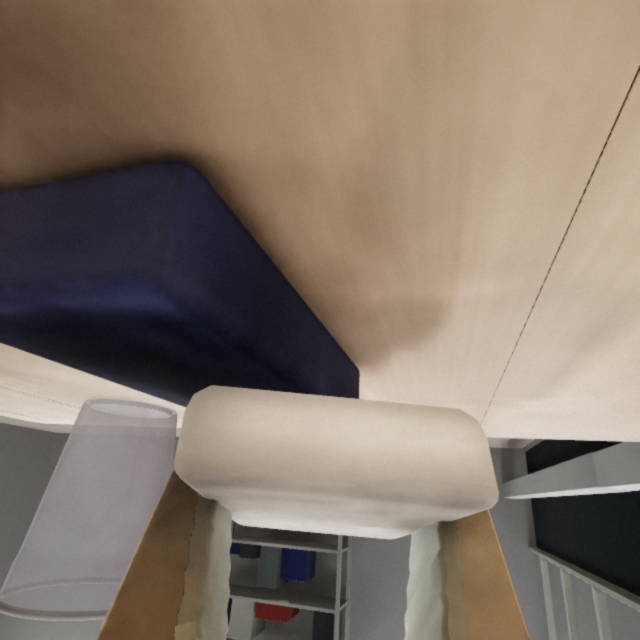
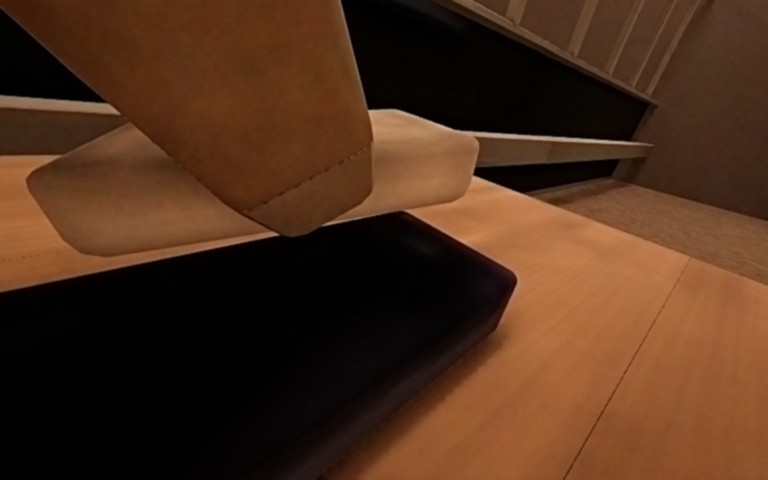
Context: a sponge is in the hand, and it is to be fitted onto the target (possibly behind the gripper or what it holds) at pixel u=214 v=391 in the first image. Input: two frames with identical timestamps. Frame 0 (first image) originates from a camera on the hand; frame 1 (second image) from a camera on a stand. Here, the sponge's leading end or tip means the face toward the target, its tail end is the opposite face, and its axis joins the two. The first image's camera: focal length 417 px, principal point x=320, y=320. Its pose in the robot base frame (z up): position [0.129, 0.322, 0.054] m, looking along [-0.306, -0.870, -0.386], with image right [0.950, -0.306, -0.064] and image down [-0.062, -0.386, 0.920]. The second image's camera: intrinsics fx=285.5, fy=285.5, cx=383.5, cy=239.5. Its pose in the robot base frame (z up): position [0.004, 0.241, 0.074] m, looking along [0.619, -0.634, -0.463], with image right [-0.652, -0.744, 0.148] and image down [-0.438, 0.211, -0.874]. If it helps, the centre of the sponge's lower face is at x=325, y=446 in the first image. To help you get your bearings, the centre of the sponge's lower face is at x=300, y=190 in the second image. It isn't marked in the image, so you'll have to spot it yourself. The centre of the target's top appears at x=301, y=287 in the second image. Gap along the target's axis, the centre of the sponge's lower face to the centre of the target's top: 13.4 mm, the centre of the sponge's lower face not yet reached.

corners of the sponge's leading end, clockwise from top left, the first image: x=205, y=378, x=469, y=403, x=389, y=481, x=248, y=468
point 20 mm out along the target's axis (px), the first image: x=203, y=459
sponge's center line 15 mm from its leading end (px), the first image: x=321, y=499
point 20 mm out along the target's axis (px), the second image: x=302, y=216
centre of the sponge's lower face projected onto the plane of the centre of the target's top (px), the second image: x=299, y=226
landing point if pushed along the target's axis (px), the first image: x=327, y=401

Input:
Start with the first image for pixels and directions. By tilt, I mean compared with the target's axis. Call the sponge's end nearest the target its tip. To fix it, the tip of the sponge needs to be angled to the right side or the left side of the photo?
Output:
It needs to be angled to the left side.

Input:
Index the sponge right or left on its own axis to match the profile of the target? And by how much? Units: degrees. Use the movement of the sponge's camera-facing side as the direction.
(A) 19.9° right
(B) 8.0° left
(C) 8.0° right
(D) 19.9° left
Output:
D

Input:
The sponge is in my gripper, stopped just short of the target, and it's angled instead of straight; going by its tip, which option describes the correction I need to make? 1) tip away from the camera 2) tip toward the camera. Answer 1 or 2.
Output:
2

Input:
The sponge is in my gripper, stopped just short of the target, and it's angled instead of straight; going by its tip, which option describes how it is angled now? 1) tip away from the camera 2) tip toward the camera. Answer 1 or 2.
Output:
1

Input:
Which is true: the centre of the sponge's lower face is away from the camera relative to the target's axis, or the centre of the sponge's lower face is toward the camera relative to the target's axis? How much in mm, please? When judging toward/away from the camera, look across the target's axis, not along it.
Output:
away, 0.6 mm

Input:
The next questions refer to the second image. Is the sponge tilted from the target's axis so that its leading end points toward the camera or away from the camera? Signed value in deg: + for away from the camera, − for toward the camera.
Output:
2.3

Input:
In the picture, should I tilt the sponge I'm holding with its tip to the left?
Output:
Yes

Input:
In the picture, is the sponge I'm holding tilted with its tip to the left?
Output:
No
